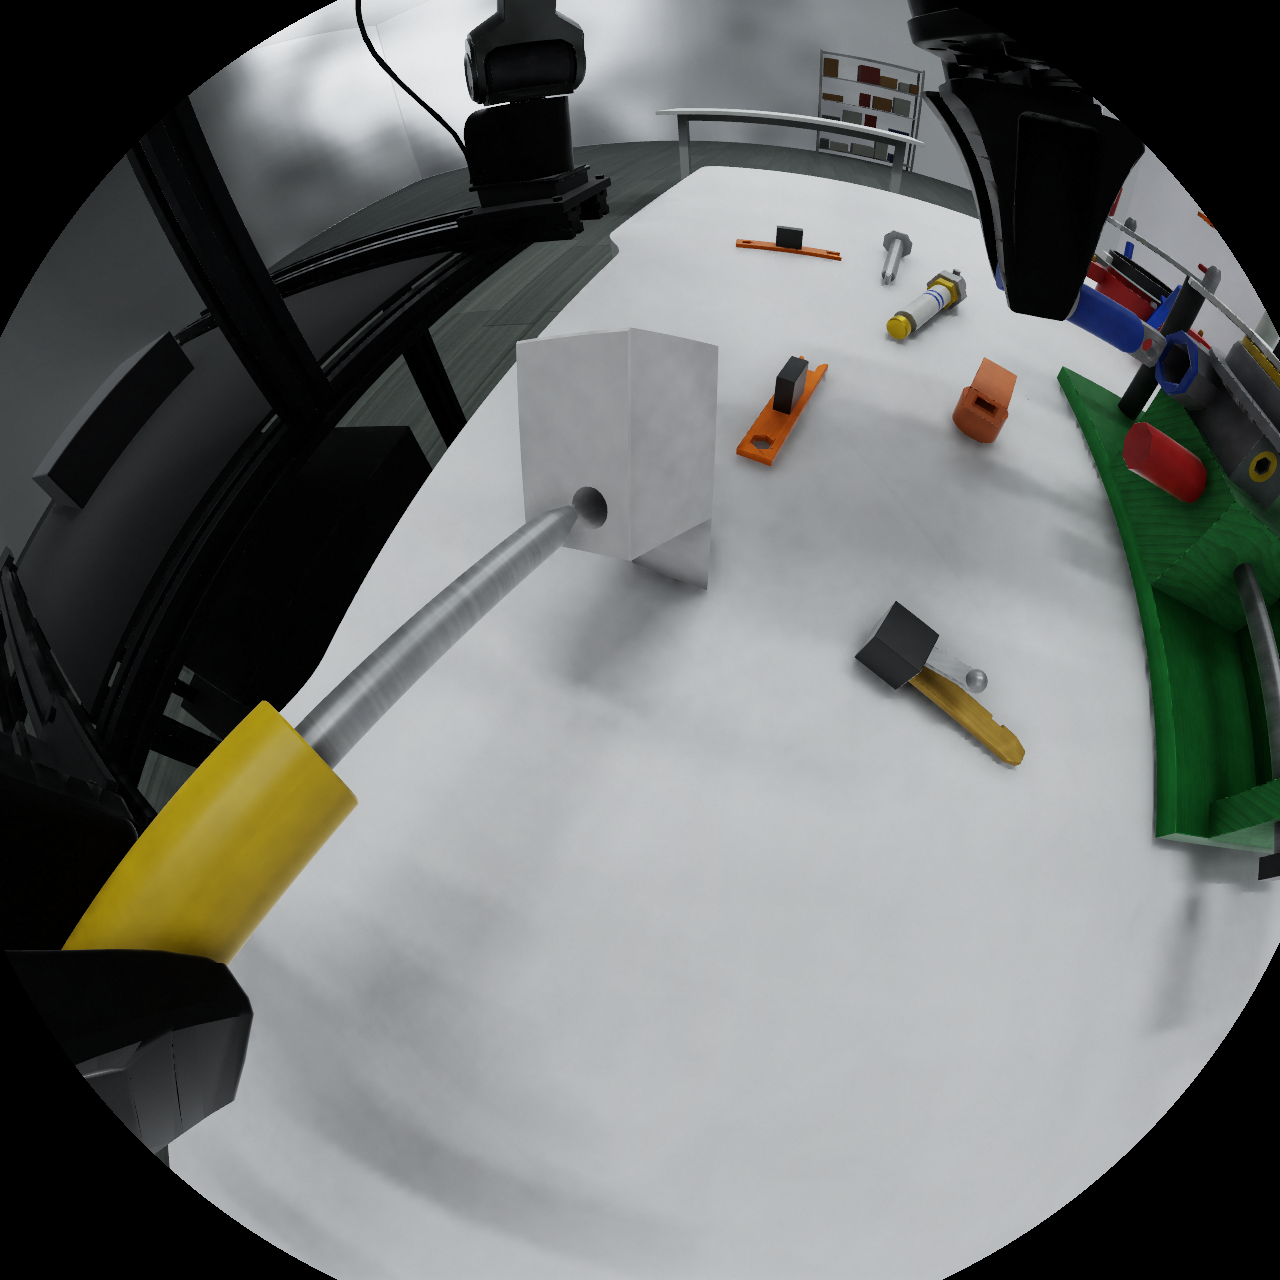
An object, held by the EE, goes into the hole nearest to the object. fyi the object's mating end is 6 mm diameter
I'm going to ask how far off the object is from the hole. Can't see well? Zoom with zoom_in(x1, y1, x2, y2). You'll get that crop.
zoom_in(430, 430, 650, 650)
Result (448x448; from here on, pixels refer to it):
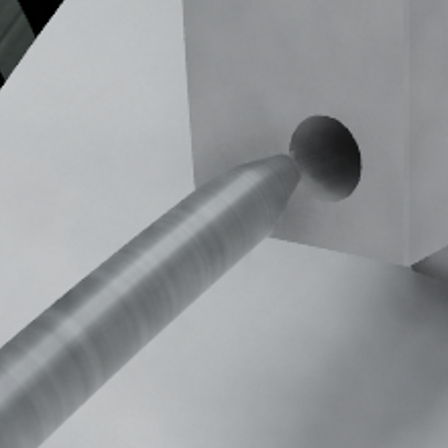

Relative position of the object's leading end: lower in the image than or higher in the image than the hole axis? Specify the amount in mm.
higher, 0.3 mm

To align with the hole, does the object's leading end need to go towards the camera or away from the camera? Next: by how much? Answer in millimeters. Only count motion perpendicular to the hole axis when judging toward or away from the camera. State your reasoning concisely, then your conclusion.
Leading end at (288, 167), hole at (324, 159)
Gap along the axis ≈ 6.7 mm
Pushed straight in, it lands at (339, 149)
Its miss has a component of 17.2 px towards the camera
Scale that way ≈ 9.37 px/mm
Offset = 17.2 / 9.37 = 1.8 mm
Answer: away, 1.8 mm

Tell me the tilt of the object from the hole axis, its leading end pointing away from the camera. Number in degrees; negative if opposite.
-2

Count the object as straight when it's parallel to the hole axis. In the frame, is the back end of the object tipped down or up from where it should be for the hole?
down

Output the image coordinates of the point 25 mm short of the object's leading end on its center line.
(65, 355)

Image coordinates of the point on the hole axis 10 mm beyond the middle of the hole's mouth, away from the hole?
(245, 188)

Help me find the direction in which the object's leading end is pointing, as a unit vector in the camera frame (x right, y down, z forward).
[0.47, -0.62, 0.63]

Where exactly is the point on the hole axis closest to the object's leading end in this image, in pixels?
(273, 177)

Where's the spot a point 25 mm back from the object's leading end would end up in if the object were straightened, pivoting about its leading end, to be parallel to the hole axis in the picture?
(28, 269)

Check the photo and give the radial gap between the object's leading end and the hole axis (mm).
1.9 mm
